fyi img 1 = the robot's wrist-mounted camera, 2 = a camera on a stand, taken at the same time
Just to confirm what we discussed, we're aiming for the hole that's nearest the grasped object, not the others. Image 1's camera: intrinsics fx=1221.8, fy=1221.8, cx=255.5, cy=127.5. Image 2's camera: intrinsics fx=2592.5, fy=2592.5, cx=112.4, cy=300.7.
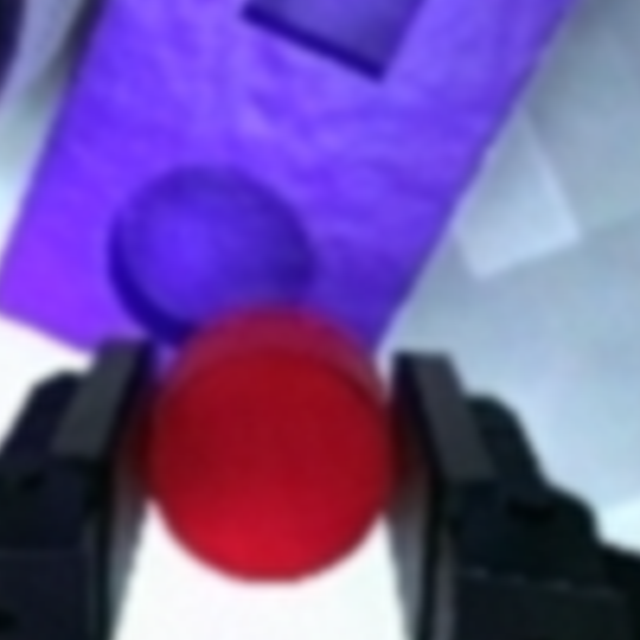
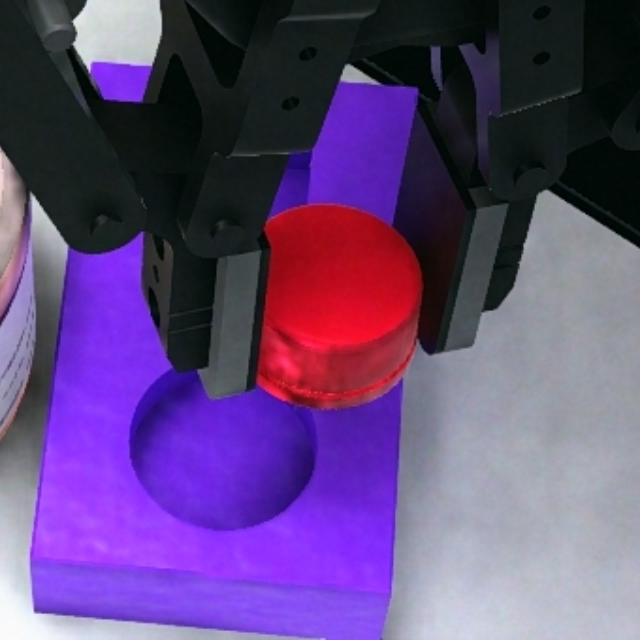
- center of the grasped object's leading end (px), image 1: (271, 420)
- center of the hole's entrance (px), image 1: (208, 263)
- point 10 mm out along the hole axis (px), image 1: (197, 293)
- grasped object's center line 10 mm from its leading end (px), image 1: (270, 455)
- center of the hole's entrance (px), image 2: (223, 441)
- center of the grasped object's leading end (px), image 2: (322, 332)
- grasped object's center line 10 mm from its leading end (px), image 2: (328, 292)
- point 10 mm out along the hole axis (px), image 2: (225, 415)
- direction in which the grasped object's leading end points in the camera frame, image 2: [-0.03, 0.63, 0.77]
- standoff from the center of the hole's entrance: 37 mm
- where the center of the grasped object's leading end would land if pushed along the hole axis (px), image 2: (307, 433)
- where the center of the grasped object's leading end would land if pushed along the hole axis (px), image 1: (299, 286)
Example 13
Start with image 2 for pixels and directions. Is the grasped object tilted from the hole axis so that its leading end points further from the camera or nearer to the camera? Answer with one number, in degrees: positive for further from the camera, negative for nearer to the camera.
-11
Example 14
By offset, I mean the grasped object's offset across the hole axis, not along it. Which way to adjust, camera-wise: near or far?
Near.
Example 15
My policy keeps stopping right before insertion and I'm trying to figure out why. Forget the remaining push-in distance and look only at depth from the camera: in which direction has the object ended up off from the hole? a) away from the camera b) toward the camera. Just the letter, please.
a
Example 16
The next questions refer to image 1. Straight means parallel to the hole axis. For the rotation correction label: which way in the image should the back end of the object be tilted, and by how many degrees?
Left, 3°
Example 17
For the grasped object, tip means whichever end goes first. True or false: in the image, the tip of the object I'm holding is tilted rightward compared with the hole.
False
